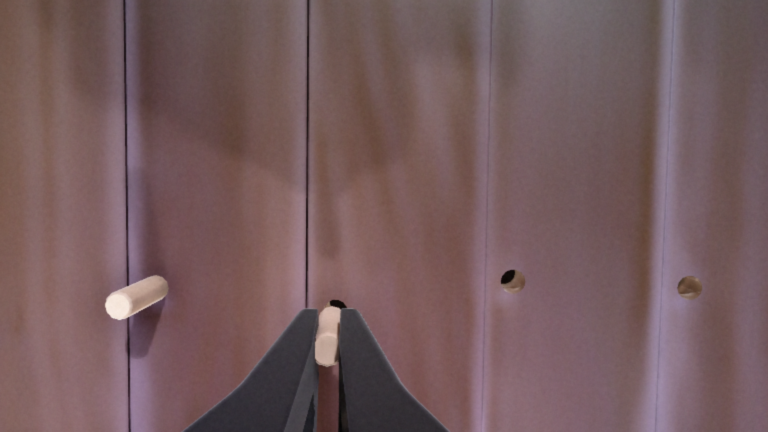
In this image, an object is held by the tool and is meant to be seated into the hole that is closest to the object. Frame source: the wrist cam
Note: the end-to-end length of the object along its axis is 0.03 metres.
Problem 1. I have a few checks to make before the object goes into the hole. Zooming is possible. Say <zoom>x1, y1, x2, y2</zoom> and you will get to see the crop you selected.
<zoom>260, 250, 380, 370</zoom>
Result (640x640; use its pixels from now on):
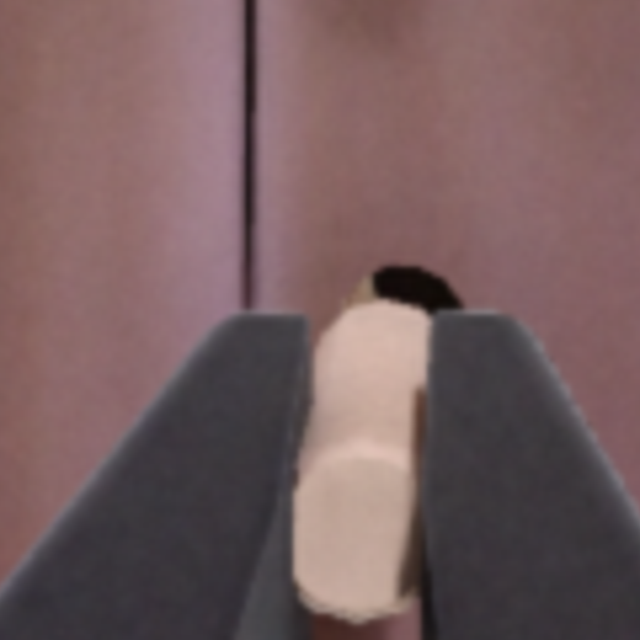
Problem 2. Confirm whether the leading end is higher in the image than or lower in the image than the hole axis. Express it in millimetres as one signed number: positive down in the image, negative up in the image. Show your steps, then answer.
Leading end at (384, 369), hole at (402, 329)
Gap along the axis ≈ 10.5 mm
Pushed straight in, it lands at (410, 311)
Its miss has a component of 17.6 px up in the image
Scale that way ≈ 23.43 px/mm
Offset = 17.6 / 23.43 = 0.8 mm
=> -0.8
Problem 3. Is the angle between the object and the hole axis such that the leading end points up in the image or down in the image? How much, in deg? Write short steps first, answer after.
Leading end at (384, 369)
30 mm back along its center line: (359, 533)
If it were straight, that would be at (281, 602)
The difference has a component of 67.1 px up in the image
At about 32.63 px/mm, that's 67.1 / 32.63 = 2.1 mm
Its rear end leans asin(2.1 / 30) = 4° that way, so its leading end points down in the image
=> 4° down
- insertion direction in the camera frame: [0.02, -0.07, 1.00]
